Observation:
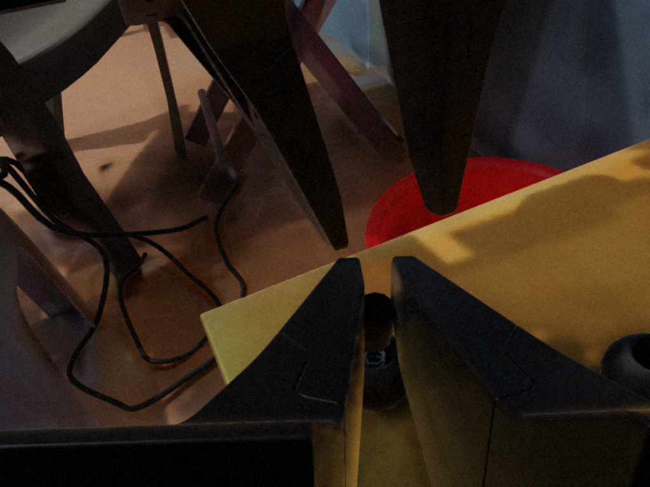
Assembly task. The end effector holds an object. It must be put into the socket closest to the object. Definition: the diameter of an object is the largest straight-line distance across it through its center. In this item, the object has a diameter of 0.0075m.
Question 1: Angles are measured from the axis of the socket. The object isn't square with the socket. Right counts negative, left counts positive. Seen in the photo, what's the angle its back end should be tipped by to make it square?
4°
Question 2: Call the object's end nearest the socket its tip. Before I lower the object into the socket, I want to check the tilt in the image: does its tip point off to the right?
No
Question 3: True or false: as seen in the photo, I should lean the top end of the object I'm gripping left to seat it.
True
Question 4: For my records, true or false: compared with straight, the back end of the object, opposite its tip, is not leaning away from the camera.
True
